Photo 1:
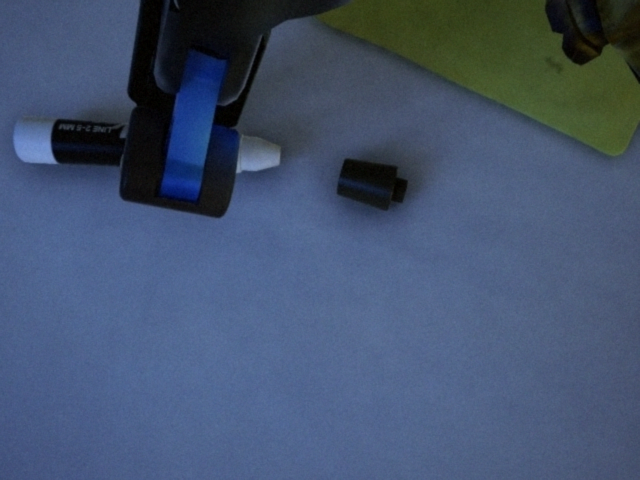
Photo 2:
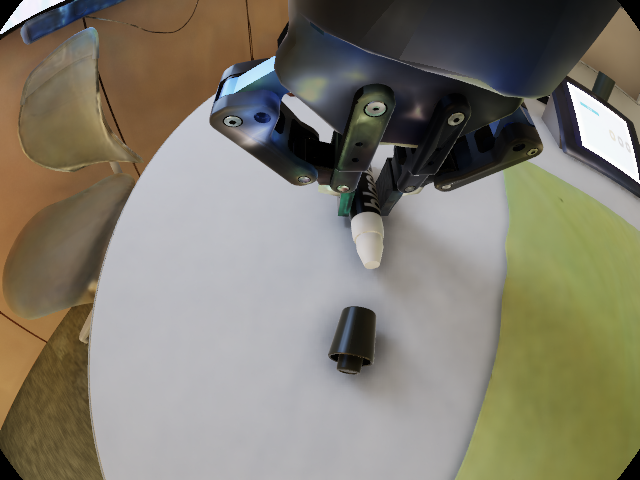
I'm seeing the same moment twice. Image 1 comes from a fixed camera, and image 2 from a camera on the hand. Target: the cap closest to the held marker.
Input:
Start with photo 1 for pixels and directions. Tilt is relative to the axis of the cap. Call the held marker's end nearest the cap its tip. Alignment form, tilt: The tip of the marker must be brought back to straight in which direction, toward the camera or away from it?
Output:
The tip must be brought back 9.4° toward the camera.
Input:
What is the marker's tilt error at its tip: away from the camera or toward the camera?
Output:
The tip is off by 9.4° away from the camera.
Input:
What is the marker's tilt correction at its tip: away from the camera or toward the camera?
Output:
The tip needs 9.4° toward the camera.
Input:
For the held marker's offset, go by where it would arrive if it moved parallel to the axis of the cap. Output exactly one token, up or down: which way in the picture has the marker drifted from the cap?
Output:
up
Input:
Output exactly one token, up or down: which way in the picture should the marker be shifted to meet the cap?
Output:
down
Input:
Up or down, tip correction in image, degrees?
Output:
Down 9.7°
